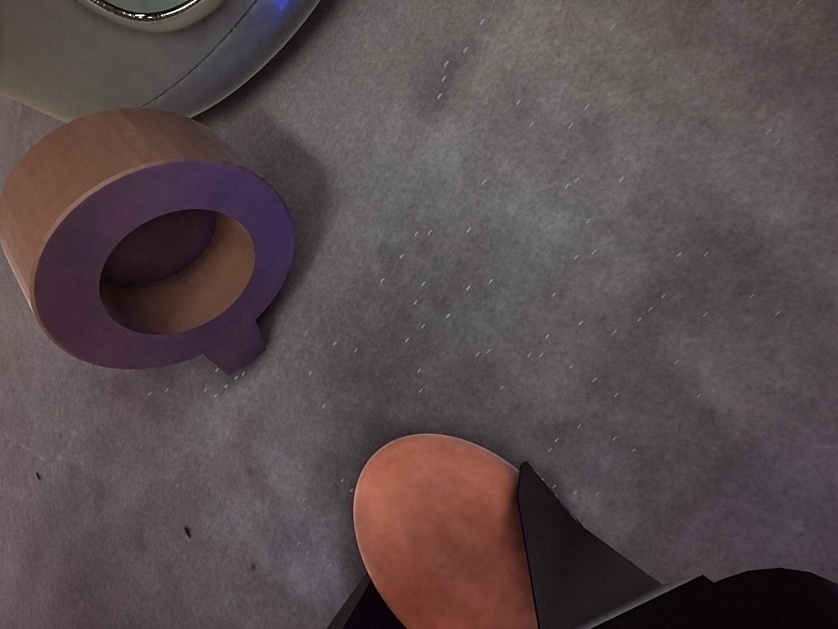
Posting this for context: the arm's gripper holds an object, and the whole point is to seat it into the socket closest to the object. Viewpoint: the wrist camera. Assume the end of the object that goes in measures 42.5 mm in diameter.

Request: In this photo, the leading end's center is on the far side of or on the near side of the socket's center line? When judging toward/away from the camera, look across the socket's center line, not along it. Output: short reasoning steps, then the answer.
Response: Leading end at x=372, y=456, socket at x=184, y=275
Gap along the axis ≈ 77.1 mm
Pushed straight in, it lands at x=221, y=272
Its miss has a component of 16.8 px to the far side
Scale that way ≈ 2.51 px/mm
Offset = 16.8 / 2.51 = 6.7 mm
=> Far side
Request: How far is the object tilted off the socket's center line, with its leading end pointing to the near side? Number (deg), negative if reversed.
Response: 24
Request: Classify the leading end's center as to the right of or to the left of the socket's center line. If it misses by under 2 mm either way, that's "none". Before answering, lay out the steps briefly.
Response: Leading end at x=372, y=456, socket at x=184, y=275
Gap along the axis ≈ 77.1 mm
Pushed straight in, it lands at x=221, y=272
Its miss has a component of 31.0 px right
Scale that way ≈ 3.47 px/mm
Offset = 31.0 / 3.47 = 8.9 mm
=> Right
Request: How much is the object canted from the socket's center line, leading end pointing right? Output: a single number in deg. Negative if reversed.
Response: -8
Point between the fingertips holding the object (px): x=467, y=524
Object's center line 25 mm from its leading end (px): x=448, y=529
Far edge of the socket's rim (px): x=218, y=315
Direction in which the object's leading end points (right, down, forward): [-0.73, -0.68, 0.03]
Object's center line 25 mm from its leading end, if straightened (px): x=442, y=542
